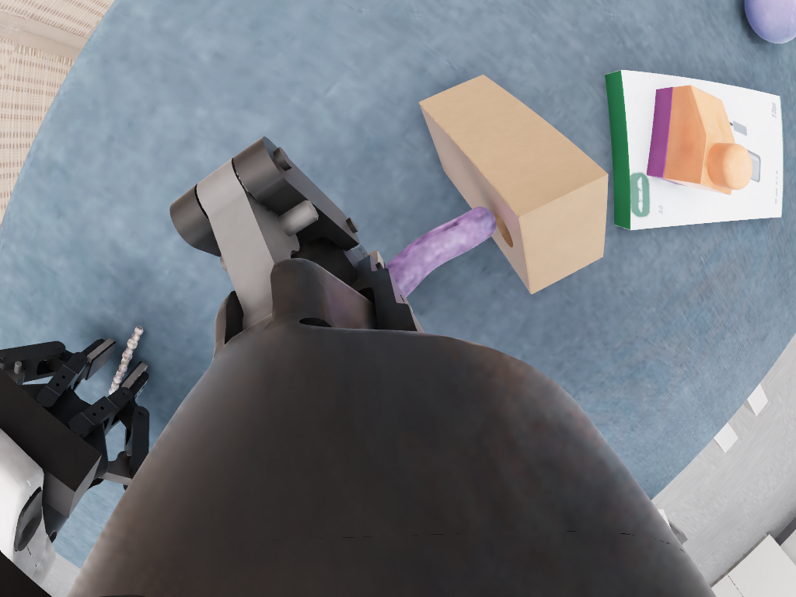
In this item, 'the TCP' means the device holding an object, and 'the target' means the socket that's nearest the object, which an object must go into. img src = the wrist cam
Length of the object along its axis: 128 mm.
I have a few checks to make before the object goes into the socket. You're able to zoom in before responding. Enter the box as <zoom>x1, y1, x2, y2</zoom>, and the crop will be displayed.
<zoom>370, 110, 560, 300</zoom>
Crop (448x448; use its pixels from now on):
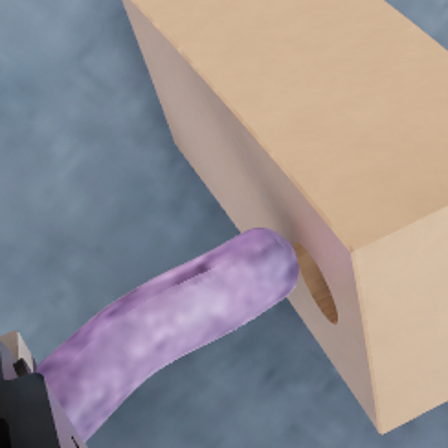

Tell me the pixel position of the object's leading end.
(290, 251)

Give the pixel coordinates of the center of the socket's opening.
(315, 283)

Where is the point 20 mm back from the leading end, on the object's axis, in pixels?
(204, 301)

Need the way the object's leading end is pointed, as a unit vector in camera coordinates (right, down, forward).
[0.86, -0.51, 0.09]

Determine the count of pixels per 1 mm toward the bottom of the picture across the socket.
5.3

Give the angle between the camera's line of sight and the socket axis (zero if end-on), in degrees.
78°

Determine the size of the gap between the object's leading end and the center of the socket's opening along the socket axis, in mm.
1.5 mm

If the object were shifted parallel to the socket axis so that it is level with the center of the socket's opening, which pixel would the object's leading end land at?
(297, 247)

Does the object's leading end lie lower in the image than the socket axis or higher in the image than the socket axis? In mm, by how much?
higher, 7.5 mm

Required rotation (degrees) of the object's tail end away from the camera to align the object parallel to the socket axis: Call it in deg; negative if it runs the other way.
11
